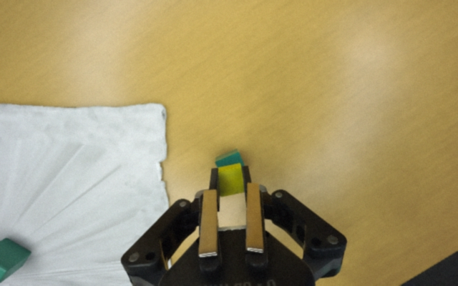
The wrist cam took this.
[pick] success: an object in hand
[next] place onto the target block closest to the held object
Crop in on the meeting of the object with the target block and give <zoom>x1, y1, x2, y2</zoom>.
<zoom>180, 130, 280, 230</zoom>
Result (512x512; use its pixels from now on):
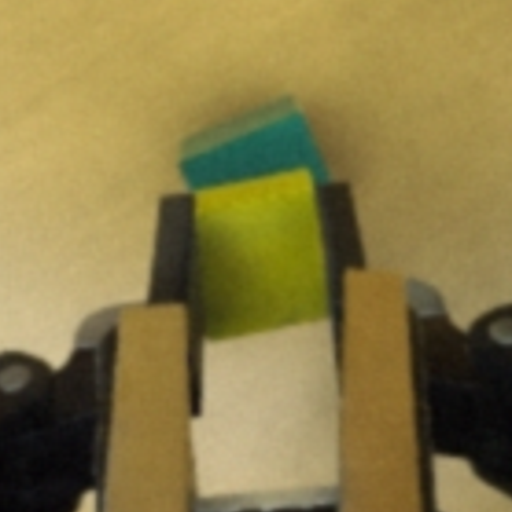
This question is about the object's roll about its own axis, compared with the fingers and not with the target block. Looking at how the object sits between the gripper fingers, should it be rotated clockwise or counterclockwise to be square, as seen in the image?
Clockwise
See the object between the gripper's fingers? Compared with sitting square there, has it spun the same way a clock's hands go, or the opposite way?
It has spun the opposite way to a clock's hands, by 6°.
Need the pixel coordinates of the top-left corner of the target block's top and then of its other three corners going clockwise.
(176, 163), (301, 111), (349, 225), (226, 276)
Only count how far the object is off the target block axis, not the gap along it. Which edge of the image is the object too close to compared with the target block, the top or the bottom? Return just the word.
bottom
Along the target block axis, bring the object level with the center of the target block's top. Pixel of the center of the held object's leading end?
(254, 216)
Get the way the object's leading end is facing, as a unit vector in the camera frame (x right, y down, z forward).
[-0.01, -0.16, 0.99]
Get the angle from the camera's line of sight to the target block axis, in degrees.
14°
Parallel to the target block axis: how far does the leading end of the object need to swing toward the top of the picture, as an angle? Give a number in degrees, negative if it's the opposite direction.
-1
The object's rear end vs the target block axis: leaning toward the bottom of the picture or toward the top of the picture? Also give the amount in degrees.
down, 1°
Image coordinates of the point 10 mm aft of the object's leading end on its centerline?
(259, 257)
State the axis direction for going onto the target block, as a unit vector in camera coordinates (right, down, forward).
[-0.04, -0.13, 0.99]
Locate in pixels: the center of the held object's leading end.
(258, 241)
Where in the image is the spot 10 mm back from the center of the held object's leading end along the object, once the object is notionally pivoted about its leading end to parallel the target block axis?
(261, 256)
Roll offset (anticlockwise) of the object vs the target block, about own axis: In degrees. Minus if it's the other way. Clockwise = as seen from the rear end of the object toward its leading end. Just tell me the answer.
-11
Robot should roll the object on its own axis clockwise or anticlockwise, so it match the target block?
anticlockwise
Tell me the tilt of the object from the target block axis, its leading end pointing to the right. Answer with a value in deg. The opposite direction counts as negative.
2
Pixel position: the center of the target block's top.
(263, 194)
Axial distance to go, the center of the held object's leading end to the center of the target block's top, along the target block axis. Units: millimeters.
Can't tell exactly when looking along the axis: about 5 to 30 mm. A look from the side would help.
